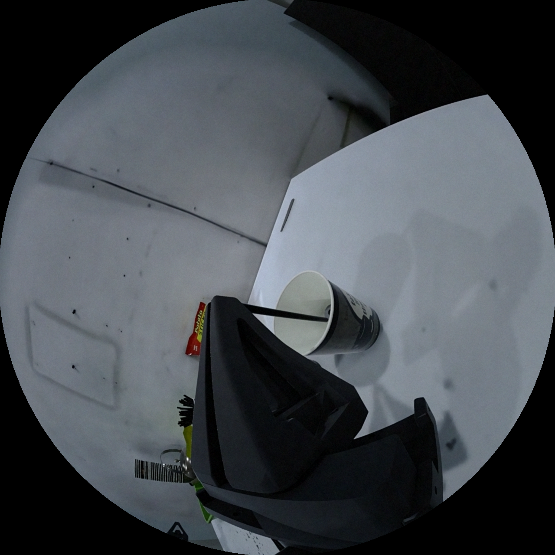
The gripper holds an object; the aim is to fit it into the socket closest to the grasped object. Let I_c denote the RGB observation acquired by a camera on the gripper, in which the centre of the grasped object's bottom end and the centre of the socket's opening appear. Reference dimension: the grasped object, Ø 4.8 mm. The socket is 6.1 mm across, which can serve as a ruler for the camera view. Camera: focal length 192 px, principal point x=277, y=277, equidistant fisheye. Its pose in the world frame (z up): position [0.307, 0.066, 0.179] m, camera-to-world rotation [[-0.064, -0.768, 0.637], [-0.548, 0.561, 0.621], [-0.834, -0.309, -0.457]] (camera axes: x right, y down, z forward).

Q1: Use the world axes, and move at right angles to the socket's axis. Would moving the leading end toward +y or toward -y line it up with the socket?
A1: -y

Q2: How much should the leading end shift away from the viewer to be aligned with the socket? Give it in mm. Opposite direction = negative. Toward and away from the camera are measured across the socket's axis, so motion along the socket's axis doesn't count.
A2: +1.2

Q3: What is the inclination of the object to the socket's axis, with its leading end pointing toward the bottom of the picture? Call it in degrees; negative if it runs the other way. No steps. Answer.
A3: -2

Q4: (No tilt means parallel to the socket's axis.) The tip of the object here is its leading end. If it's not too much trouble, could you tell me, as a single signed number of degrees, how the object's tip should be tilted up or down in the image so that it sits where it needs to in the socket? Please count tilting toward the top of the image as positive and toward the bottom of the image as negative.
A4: -2°

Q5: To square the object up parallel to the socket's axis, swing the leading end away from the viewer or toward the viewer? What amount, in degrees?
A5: toward, 20°

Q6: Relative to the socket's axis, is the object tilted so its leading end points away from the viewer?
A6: yes

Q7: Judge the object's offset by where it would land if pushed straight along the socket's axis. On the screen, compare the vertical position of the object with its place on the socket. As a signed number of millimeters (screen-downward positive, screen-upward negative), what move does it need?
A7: -8.5 mm

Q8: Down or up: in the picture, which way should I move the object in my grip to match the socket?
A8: up

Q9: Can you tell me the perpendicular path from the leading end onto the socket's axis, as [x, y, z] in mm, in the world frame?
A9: [7.4, -4.3, 0.0]

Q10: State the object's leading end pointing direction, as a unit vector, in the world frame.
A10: [0.25, 0.25, -0.94]
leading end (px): x=326, y=320
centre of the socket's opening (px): x=330, y=312
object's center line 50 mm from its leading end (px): x=297, y=316
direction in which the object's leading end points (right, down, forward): [0.63, 0.24, 0.74]
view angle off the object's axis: 25°
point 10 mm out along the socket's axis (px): x=323, y=310
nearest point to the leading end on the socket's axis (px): x=327, y=311
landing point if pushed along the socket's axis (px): x=328, y=320
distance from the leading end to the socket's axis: 8.6 mm
